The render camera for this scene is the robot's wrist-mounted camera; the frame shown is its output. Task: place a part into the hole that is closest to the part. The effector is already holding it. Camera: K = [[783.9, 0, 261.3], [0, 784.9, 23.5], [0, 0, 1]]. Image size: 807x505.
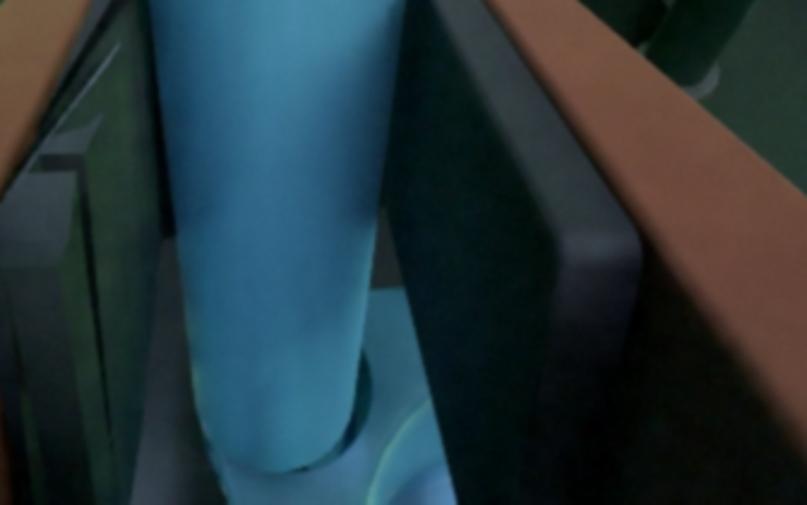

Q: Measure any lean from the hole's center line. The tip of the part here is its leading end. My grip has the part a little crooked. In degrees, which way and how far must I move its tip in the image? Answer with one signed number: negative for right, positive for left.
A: 2.6°
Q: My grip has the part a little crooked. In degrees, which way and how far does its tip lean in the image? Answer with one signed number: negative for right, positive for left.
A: -2.6°
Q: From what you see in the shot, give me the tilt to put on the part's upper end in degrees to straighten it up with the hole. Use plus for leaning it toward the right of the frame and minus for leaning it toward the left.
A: 2.6°
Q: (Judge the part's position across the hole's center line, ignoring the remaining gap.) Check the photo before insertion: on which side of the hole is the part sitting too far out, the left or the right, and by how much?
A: The left, 1.9 mm
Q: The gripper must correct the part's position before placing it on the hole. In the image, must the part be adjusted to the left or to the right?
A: To the right
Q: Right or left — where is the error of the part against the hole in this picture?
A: Left
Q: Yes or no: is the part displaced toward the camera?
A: Yes
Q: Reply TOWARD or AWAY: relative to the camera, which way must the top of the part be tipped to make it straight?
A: TOWARD
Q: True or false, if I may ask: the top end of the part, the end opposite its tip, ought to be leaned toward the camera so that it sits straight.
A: True
